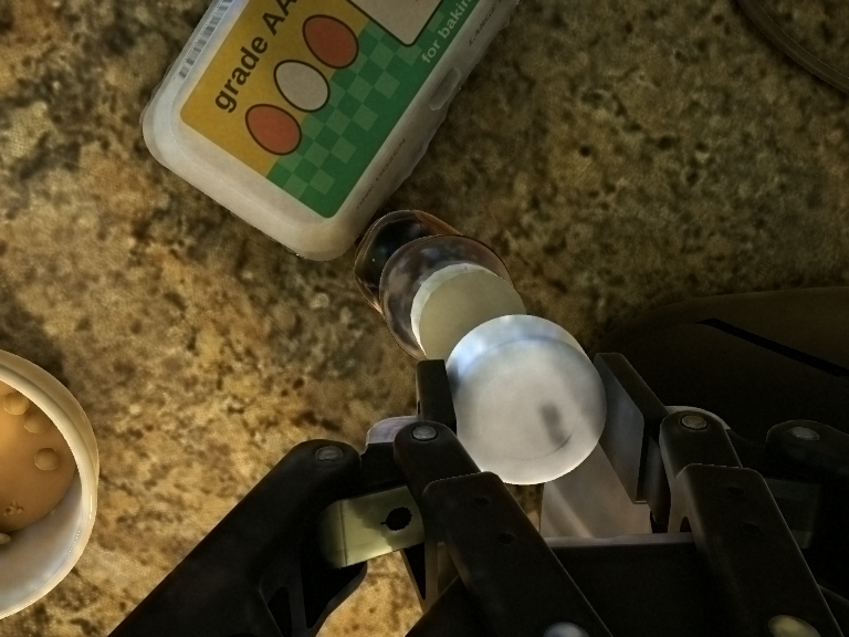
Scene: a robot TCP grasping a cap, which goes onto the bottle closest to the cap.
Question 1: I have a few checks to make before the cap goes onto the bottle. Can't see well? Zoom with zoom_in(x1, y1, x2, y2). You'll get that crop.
zoom_in(330, 200, 630, 500)
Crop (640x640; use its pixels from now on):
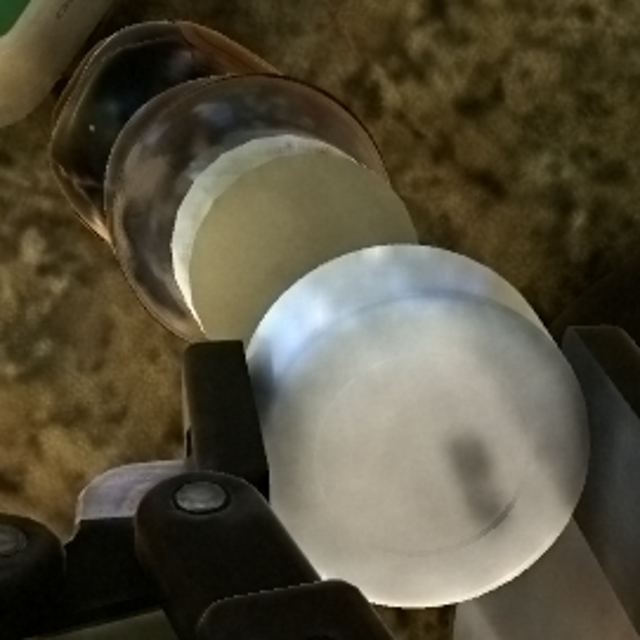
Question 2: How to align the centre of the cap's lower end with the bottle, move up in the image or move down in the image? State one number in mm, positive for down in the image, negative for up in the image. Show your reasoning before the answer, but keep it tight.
Leading end at (396, 399), bottle at (304, 270)
Gap along the axis ≈ 33.0 mm
Pushed straight on, it lands at (329, 325)
Its miss has a component of 56.0 px down in the image
Scale that way ≈ 6.44 px/mm
Offset = 56.0 / 6.44 = 8.7 mm
Answer: -8.7
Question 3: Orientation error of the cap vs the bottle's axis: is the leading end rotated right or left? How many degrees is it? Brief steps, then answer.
Leading end at (396, 399)
10 mm back along its center line: (409, 427)
If it were straight, that would be at (422, 427)
The difference has a component of 12.3 px left
At about 7.97 px/mm, that's 12.3 / 7.97 = 1.5 mm
Its back end leans asin(1.5 / 10) = 9° that way, so its leading end points right
Answer: 9° right
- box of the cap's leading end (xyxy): [237, 244, 556, 546]
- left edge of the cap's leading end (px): (236, 400)
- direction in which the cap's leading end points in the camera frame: [-0.02, -0.24, 0.97]
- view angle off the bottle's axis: 20°
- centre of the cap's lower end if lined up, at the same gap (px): (368, 336)
